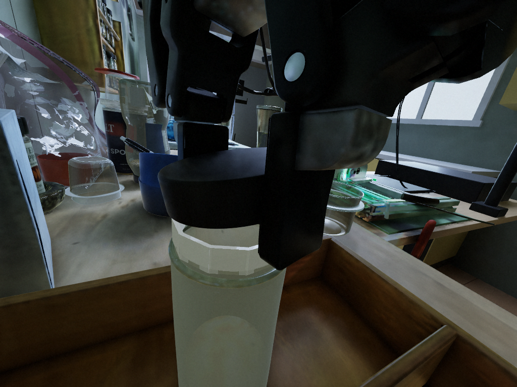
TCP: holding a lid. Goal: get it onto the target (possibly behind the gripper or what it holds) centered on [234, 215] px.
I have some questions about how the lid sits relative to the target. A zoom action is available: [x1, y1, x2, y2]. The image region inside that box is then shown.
[100, 70, 360, 330]
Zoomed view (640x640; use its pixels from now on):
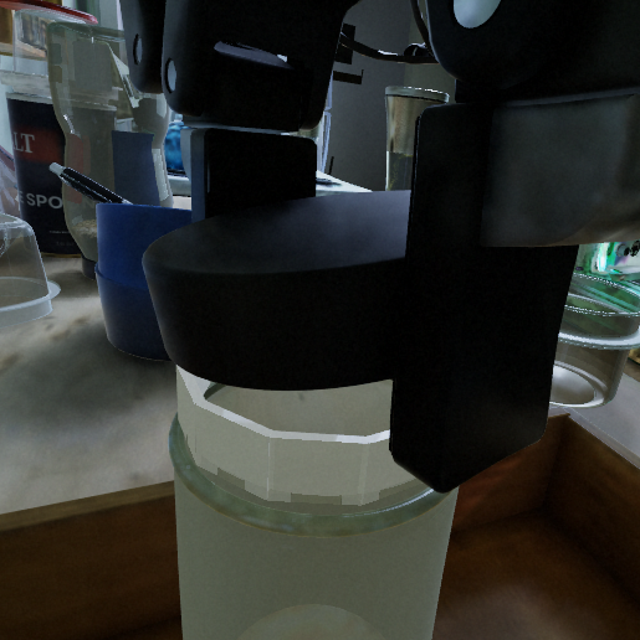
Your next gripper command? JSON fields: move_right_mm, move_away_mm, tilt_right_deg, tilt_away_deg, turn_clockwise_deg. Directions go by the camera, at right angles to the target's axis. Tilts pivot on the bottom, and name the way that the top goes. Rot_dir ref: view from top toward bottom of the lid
{"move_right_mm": -0.9, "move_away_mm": -0.3, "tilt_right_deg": 12, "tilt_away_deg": 2, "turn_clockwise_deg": 0}
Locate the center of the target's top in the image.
(331, 357)
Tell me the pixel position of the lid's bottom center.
(341, 304)
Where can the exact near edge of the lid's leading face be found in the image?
(336, 395)
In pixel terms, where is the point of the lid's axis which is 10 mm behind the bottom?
(333, 241)
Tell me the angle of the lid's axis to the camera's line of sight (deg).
68°
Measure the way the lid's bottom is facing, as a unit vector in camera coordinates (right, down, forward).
[0.08, 0.92, 0.38]
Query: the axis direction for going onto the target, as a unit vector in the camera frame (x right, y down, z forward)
[-0.12, 0.94, 0.33]
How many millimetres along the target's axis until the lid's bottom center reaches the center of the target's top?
8.9 mm
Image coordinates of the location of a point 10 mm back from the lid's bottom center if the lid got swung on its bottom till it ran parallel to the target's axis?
(347, 240)
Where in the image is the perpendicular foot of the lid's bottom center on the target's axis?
(335, 304)
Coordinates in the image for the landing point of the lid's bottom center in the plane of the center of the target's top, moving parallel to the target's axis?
(336, 356)
